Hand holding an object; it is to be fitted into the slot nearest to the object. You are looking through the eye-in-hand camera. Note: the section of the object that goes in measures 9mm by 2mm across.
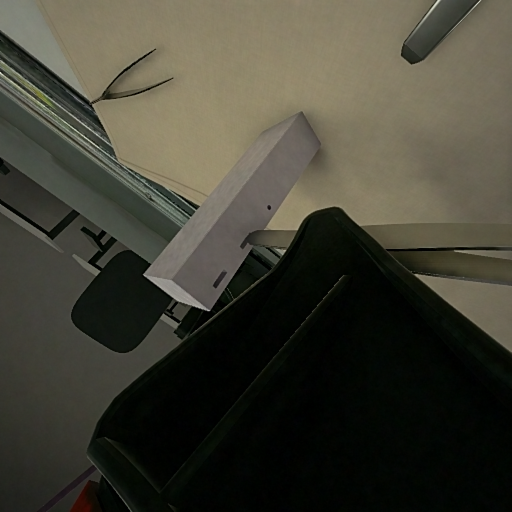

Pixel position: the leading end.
x=248, y=236
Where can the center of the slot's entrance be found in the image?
x=246, y=240
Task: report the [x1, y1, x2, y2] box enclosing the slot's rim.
[239, 231, 252, 250]
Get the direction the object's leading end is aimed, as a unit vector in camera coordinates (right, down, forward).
[-0.60, -0.10, 0.79]
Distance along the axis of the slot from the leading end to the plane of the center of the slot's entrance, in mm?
5.7 mm
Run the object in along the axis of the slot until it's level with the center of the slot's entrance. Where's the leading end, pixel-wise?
x=241, y=237
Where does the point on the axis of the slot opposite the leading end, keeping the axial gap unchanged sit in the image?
x=253, y=240
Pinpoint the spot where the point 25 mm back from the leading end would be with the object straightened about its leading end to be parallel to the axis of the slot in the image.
x=285, y=234
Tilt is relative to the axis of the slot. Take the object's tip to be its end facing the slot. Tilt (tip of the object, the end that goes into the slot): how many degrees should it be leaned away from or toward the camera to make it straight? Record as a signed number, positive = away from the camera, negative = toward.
-2°
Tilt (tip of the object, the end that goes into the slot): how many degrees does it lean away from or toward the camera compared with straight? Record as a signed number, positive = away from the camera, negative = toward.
2°
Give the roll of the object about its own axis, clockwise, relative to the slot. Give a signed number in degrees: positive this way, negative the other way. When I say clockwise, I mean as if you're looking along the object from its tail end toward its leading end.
1
